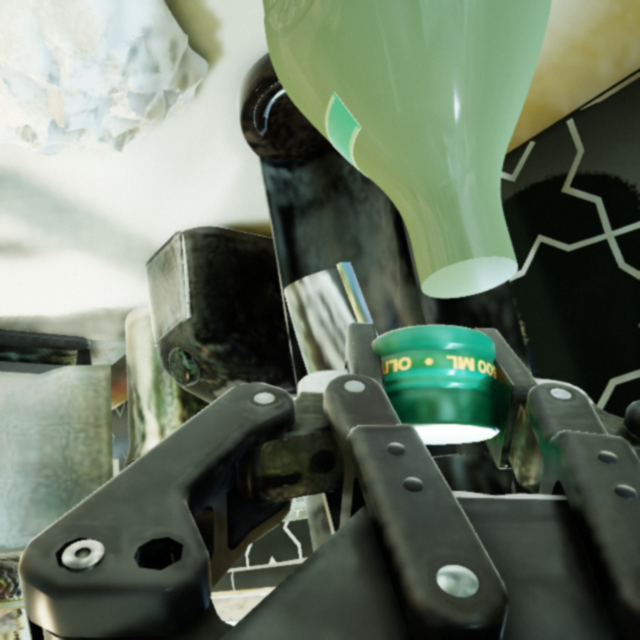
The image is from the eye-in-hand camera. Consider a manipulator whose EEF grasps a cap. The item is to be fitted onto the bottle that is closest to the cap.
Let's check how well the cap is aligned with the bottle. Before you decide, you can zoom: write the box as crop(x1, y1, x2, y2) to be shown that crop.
crop(200, 190, 520, 510)
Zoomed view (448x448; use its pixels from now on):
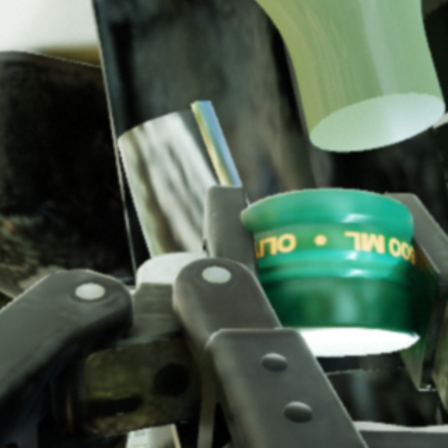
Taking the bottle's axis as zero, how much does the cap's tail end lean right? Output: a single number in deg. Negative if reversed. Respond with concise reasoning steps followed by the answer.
Leading end at [323, 215]
20 mm back along its center line: [327, 324]
If it were straight, that would be at [346, 323]
The difference has a component of 19.2 px left
At about 5.83 px/mm, that's 19.2 / 5.83 = 3.3 mm
Its tail end leans asin(3.3 / 20) = 9° that way, so its leading end points right
So: -9
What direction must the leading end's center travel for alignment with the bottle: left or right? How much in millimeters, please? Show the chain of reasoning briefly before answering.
Leading end at [323, 215], bottle at [376, 124]
Gap along the axis ≈ 15.7 mm
Pushed straight on, it lands at [306, 136]
Its miss has a component of 71.1 px left
Scale that way ≈ 5.45 px/mm
Offset = 71.1 / 5.45 = 13.0 mm
So: right, 13.0 mm
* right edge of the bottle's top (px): [446, 108]
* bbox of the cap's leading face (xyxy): [237, 185, 411, 239]
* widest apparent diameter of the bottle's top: 140 px
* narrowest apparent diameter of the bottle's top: 49 px
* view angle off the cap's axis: 72 degrees
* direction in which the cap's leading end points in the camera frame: [0.03, -0.94, 0.35]
